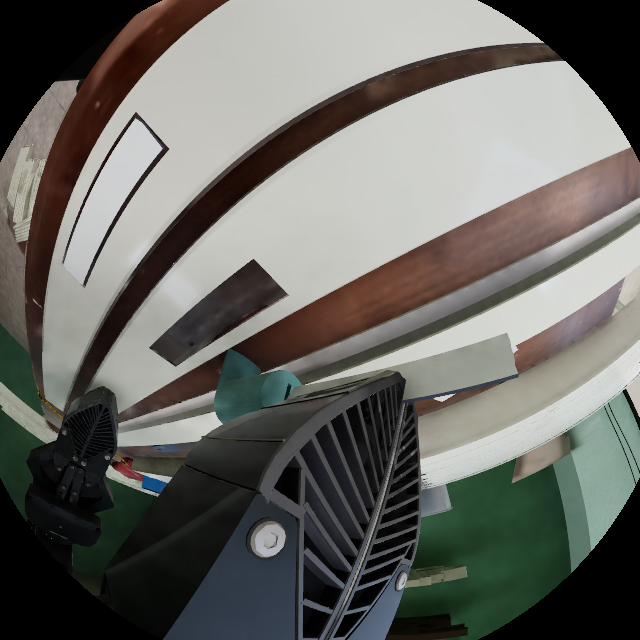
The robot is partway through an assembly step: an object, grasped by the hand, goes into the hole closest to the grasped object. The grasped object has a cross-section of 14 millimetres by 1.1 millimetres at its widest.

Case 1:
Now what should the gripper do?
Swing the object's tail end 7° to the far side, pivoting on its leading end. Roll it 21° counterclockwise, as seen from its tail end. Move the object 5 mm to the far side. Then slide it straight in.
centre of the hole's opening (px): (286,400)
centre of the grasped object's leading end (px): (286,400)
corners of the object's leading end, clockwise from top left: (294,387), (296,389), (277,415), (275,413)
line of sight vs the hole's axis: 45°
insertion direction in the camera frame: [-0.79, 0.29, 0.54]
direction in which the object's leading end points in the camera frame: [-0.72, 0.31, 0.63]
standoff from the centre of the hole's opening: 5 mm
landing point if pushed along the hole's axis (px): (277,401)
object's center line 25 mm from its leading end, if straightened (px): (342,393)
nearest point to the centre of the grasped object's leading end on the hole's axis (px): (295,399)
